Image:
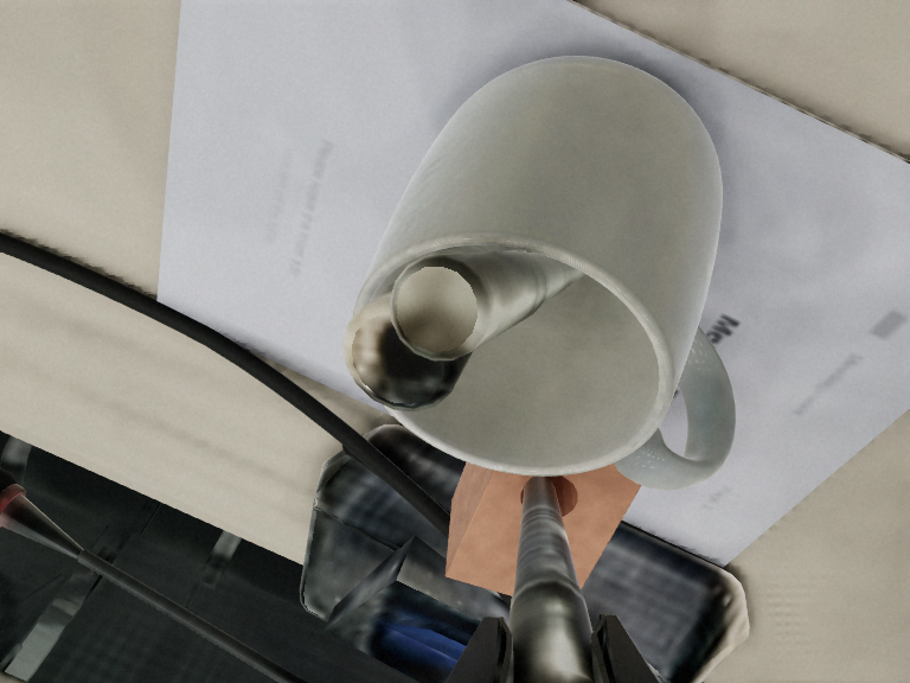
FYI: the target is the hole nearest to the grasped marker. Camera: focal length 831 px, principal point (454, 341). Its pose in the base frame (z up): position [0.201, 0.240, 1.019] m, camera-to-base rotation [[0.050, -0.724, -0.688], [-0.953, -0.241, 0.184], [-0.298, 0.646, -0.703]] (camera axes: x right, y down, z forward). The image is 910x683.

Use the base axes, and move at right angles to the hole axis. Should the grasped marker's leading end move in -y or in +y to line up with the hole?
-y
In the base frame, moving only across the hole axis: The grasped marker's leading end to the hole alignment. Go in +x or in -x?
-x
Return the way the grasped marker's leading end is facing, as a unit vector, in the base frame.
[-0.51, 0.16, -0.84]
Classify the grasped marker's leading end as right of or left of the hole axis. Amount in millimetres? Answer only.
3.0 mm left
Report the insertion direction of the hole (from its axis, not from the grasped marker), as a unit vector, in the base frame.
[-0.25, 0.22, -0.94]
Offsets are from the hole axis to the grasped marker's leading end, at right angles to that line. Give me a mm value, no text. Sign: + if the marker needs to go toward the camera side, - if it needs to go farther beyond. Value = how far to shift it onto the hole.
-7.2
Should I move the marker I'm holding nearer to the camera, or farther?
I should move it farther.
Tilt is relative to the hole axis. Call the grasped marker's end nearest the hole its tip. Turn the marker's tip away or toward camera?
toward
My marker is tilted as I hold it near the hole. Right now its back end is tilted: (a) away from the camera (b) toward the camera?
b
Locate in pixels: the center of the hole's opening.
(549, 497)
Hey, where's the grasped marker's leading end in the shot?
(539, 488)
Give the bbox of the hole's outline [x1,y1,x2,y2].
[520, 474, 577, 519]
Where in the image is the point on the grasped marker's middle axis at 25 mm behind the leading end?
(541, 520)
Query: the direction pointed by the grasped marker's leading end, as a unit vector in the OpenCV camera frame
[0.07, -0.21, 0.97]
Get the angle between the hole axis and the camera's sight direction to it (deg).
39
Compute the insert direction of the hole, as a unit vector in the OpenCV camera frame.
[0.05, -0.48, 0.88]
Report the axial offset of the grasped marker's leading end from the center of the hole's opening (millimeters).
3.9
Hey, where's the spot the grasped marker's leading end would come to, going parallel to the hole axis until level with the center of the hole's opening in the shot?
(538, 480)
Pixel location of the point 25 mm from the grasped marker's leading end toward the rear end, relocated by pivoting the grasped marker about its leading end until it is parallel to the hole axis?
(542, 541)
